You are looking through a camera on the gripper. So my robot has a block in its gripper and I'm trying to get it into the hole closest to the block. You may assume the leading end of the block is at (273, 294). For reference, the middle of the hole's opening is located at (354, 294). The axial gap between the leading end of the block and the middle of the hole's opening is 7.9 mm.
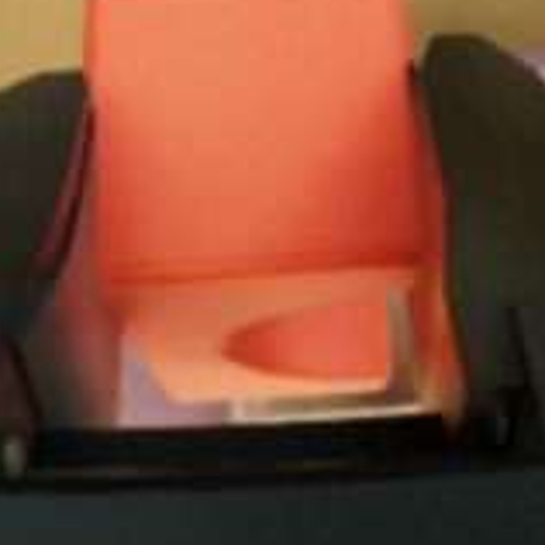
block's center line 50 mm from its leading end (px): (245, 147)
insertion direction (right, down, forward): [0.25, 0.35, 0.90]
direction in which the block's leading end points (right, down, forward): [0.10, 0.36, 0.93]
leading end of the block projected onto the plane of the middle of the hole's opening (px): (284, 308)
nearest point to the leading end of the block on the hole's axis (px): (347, 279)
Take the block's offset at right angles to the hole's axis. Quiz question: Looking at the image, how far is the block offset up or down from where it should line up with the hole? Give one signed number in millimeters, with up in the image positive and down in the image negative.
-1.3 mm
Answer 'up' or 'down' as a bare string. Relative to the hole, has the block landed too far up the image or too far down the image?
down
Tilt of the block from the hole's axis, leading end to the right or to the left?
left
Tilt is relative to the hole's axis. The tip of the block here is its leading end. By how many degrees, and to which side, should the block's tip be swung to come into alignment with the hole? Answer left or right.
9 degrees, right
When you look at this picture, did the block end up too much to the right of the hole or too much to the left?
left
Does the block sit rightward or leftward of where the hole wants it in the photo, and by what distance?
Leftward, 10.5 mm
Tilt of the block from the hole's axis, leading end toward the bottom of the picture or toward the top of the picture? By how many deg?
0°
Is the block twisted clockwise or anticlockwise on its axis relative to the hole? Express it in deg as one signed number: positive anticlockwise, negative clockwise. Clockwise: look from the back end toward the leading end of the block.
1
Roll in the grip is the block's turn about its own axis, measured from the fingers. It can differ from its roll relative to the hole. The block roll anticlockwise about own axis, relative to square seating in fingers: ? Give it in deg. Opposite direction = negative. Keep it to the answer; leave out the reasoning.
0
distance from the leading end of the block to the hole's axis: 10.6 mm
